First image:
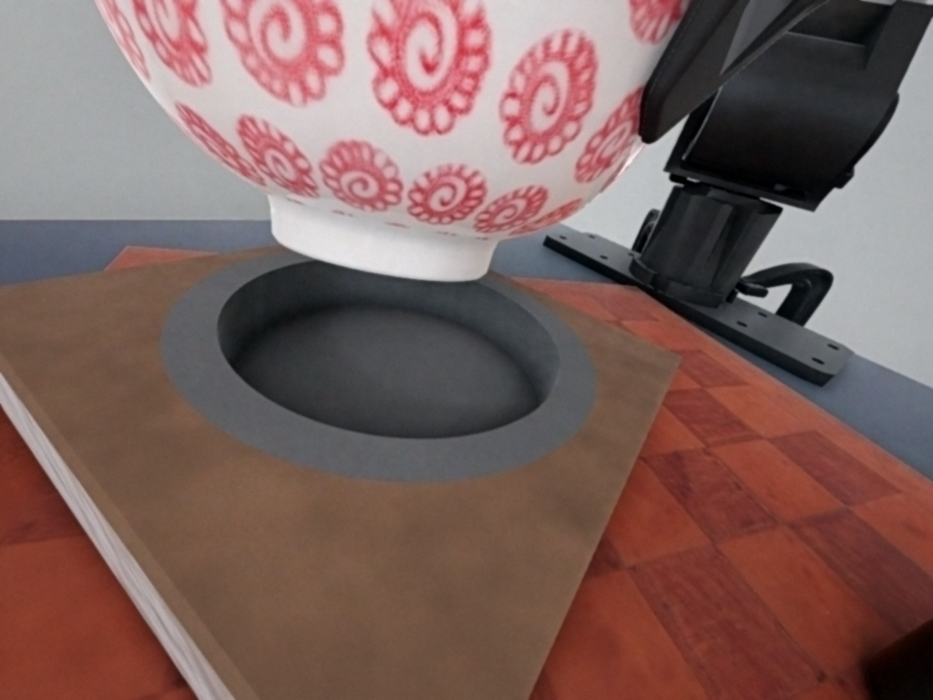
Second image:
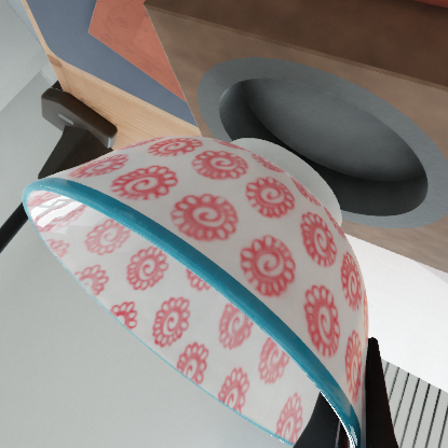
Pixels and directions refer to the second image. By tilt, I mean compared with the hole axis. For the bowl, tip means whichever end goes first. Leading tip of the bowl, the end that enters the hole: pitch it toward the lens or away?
Toward the lens
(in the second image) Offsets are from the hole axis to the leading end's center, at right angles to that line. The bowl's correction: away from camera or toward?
Toward the camera.
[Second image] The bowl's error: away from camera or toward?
Away from the camera.
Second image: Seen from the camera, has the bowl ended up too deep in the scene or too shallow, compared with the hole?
Too deep
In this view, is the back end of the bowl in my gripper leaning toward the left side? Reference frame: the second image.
Yes
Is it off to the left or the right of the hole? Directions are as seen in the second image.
left
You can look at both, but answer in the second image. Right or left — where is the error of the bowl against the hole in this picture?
Left
